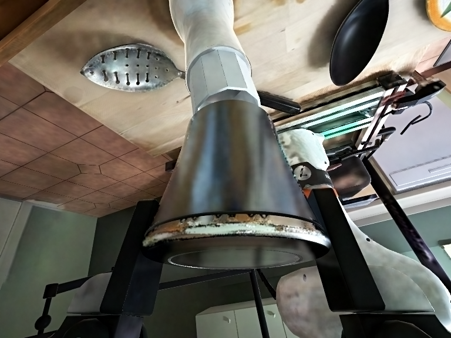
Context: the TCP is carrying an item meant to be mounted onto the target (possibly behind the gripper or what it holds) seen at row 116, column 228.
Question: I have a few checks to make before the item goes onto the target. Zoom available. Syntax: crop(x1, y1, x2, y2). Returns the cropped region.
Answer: crop(100, 30, 360, 290)
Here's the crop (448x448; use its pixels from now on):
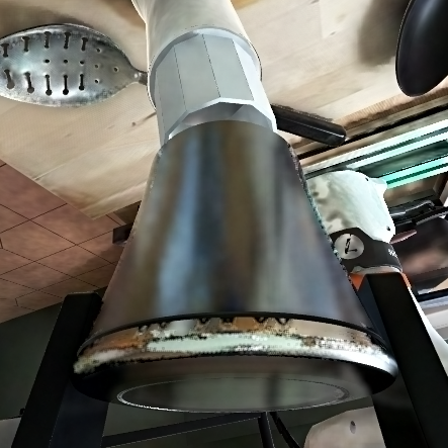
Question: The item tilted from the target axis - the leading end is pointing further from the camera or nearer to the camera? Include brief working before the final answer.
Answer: If it were straight, the item would be seen about 52° from end-on
It's seen about 46° from end-on
Its tail end leans 52 - 46 = 6° nearer to the camera, so its leading end points further from the camera
So: Further
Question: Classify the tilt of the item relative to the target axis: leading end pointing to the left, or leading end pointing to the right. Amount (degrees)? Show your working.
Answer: Leading end at (225, 184)
50 mm back along its center line: (230, 342)
If it were straight, that would be at (263, 343)
The difference has a component of 31.3 px to the left
At about 4.23 px/mm, that's 31.3 / 4.23 = 7.4 mm
Its tail end leans asin(7.4 / 50) = 9° that way, so its leading end points to the right
So: 9 degrees right
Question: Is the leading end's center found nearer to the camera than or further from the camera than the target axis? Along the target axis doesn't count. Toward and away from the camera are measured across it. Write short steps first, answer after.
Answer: Leading end at (225, 184), target at (221, 149)
Gap along the axis ≈ 17.6 mm
Pushed straight on, it lands at (215, 145)
Its miss has a component of 5.9 px nearer to the camera
Scale that way ≈ 2.09 px/mm
Offset = 5.9 / 2.09 = 2.8 mm
So: Nearer
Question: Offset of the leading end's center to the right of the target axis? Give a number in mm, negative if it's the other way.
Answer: -1.5
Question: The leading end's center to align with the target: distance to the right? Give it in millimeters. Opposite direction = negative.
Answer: 1.5
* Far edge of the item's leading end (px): (235, 228)
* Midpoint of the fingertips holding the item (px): (229, 283)
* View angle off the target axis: 46 degrees
